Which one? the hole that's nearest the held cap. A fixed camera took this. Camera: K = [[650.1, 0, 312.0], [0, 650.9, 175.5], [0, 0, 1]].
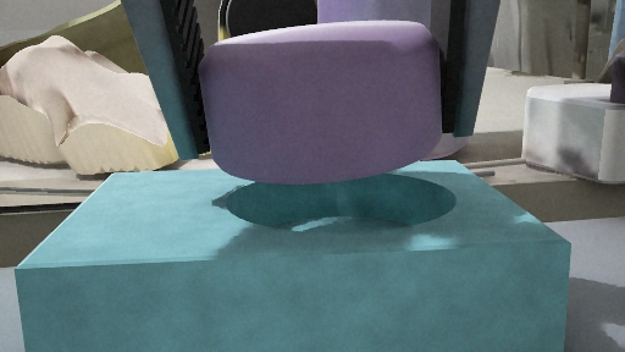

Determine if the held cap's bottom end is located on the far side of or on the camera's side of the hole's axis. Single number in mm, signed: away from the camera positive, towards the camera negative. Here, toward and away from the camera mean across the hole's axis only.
0.6
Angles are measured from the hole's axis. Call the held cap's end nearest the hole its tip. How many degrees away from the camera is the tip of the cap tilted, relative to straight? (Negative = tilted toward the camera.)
6°
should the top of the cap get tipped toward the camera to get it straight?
no
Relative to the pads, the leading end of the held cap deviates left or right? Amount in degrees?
1° right
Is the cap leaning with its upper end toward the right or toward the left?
Its upper end is leaning toward the left.
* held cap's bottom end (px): (326, 145)
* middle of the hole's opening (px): (340, 196)
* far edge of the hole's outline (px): (338, 171)
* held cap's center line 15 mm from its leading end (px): (320, 85)
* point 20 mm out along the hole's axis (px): (338, 117)
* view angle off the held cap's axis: 74°
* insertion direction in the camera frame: [0.02, 0.97, 0.23]
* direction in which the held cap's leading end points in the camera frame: [0.10, 0.94, 0.32]
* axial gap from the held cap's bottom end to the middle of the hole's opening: 12.9 mm
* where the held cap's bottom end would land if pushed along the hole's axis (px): (327, 196)
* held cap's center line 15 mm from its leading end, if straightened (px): (325, 84)
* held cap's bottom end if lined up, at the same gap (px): (339, 146)
